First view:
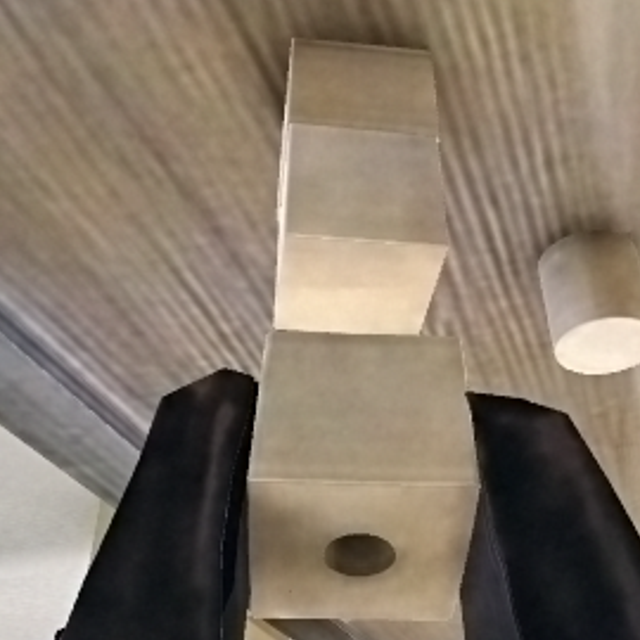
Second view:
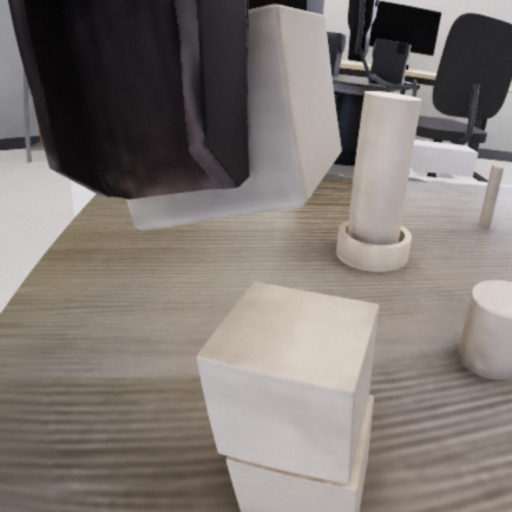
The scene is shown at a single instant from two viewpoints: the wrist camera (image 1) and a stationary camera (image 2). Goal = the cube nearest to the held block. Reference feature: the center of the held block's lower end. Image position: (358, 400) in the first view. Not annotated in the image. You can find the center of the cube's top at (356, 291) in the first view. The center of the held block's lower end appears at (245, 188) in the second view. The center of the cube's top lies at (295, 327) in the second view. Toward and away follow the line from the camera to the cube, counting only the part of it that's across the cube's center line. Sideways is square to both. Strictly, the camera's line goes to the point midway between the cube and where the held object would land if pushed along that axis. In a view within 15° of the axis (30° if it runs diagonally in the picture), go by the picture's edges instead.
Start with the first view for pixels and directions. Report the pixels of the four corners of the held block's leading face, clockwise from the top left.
(265, 324), (462, 332), (438, 465), (264, 461)
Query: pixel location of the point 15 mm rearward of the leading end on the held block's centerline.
(357, 478)
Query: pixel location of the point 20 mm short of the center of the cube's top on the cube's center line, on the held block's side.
(358, 388)
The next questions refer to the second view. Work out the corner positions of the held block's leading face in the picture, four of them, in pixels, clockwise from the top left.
(132, 234), (207, 176), (343, 154), (307, 208)
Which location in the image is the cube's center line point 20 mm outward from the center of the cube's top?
(296, 233)
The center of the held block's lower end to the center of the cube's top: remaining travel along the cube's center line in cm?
2.74 cm
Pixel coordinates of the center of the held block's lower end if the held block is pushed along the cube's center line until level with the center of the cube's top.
(248, 321)
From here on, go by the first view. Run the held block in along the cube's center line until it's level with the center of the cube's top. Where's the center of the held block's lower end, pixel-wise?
(356, 260)
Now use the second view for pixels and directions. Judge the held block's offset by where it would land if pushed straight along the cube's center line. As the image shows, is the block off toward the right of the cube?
No
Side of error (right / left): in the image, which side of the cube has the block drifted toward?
Left
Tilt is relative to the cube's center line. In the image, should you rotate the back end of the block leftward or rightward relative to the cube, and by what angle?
Rightward, 15.1°
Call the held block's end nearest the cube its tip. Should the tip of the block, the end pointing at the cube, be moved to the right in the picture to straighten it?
No
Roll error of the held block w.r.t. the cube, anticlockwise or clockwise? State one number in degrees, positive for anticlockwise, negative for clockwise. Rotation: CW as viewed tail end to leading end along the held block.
+3.7
